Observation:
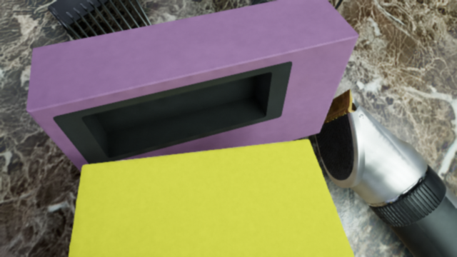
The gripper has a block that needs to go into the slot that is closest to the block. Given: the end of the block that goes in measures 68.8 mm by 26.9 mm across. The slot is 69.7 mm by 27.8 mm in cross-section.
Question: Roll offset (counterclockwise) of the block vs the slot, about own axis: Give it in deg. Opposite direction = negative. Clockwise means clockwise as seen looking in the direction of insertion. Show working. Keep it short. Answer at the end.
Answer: Across its leading end, its midline runs from [95, 184] to [300, 159]
Matched to the slot, that would run from [97, 186] to [301, 156]
So it's rolled about 3° clockwise
Final answer: -3

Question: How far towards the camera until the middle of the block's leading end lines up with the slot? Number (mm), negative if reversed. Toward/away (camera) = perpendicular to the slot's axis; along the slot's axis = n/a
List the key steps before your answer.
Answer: Leading end at [202, 171], slot at [186, 117]
Gap along the axis ≈ 26.7 mm
Pushed straight in, it lands at [184, 112]
Its miss has a component of 5.1 px closer to the camera
Scale that way ≈ 1.63 px/mm
Offset = 5.1 / 1.63 = 3.1 mm
Final answer: -3.1

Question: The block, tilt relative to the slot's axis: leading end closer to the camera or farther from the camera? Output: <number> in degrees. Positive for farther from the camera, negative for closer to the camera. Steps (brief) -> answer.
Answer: If it were straight, the block would be seen about 62° from end-on
It's seen about 61° from end-on
Its rear end leans 62 - 61 = 1° closer to the camera, so its leading end points farther from the camera
Final answer: 1

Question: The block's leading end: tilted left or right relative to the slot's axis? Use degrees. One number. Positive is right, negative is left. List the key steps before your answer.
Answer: Leading end at [202, 171]
20 mm back along its center line: [209, 230]
If it were straight, that would be at [218, 228]
The difference has a component of 9.8 px left
At about 3.4 px/mm, that's 9.8 / 3.4 = 2.9 mm
Its rear end leans asin(2.9 / 20) = 8° that way, so its leading end points right
Final answer: 8
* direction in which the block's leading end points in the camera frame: [-0.16, -0.79, 0.59]
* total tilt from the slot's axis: 8 degrees
